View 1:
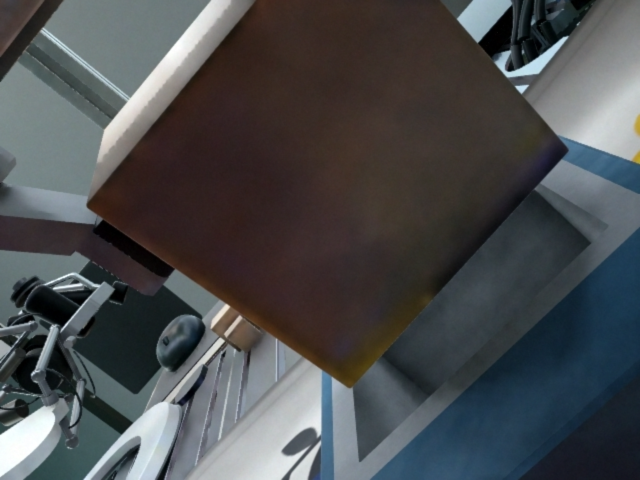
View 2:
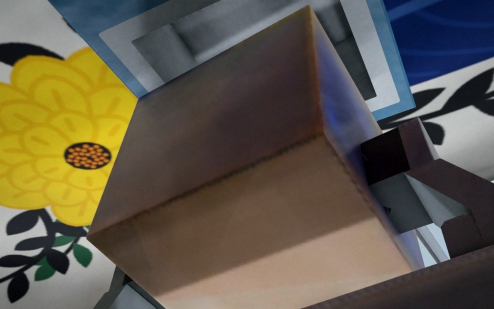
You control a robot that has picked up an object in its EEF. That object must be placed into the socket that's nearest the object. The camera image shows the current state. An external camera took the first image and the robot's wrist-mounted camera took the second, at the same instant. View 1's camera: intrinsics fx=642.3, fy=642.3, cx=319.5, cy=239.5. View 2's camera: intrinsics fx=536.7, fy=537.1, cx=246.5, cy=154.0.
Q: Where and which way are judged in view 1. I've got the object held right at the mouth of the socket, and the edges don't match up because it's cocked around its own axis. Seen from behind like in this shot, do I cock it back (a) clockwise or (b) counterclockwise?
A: a

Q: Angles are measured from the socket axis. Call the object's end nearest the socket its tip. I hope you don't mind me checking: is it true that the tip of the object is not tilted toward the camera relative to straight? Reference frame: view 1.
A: Yes

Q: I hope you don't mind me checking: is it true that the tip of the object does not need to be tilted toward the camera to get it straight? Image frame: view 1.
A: No

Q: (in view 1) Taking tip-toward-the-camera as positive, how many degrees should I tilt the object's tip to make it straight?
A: 14 degrees

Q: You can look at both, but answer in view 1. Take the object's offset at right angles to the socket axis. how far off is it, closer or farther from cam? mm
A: farther, 8 mm

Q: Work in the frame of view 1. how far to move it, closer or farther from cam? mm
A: closer, 8 mm

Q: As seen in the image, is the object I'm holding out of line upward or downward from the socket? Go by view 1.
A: upward

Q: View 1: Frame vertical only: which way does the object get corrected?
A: Toward the bottom

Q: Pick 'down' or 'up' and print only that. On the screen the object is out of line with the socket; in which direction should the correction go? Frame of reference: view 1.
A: down
